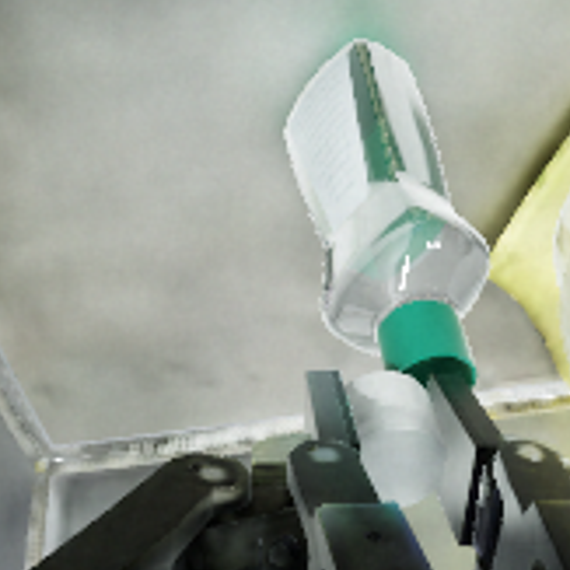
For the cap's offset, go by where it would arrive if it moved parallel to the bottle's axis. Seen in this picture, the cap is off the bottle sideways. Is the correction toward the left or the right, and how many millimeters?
Toward the right, 13.2 mm
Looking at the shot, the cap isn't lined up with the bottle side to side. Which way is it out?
Left
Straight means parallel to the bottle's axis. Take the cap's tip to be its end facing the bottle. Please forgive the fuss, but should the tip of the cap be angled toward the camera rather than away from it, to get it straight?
Yes
